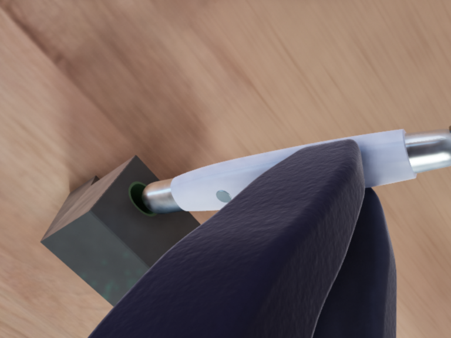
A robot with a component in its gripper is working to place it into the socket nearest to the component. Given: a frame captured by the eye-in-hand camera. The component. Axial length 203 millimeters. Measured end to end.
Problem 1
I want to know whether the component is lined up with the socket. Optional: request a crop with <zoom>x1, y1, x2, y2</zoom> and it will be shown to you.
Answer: <zoom>90, 130, 280, 320</zoom>
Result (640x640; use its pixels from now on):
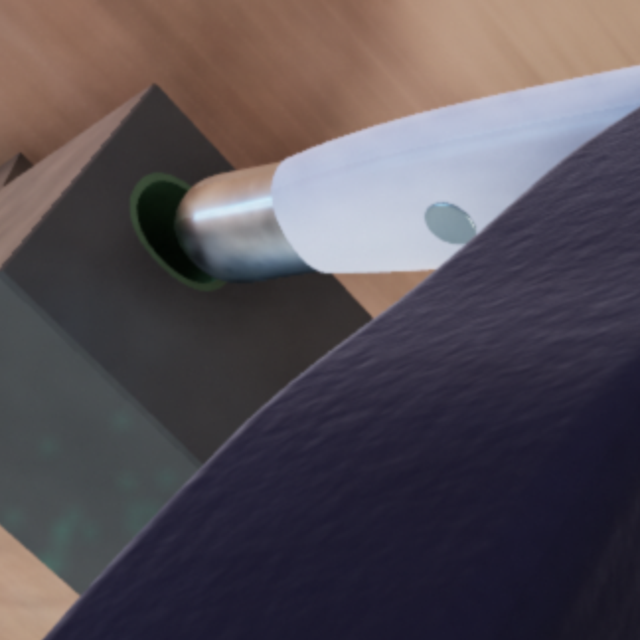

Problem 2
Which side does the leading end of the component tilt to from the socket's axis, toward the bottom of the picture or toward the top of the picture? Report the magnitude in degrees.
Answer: 14° up

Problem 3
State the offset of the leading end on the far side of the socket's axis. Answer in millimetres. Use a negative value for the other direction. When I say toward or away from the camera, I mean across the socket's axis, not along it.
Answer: -5.8

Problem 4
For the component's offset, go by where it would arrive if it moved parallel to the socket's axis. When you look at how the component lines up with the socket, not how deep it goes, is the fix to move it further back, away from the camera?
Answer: Yes

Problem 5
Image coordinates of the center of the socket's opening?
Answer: x=183, y=232

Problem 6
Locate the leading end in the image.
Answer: x=190, y=237

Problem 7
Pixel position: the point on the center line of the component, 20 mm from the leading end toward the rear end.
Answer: x=328, y=209

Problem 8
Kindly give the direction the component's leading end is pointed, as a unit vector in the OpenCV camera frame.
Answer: [-0.82, 0.18, 0.54]

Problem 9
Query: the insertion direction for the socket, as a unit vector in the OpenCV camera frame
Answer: [-0.75, 0.42, 0.52]

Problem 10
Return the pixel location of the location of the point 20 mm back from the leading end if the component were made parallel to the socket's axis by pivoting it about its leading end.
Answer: x=314, y=164

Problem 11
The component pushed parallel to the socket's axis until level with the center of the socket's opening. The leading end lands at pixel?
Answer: x=155, y=257
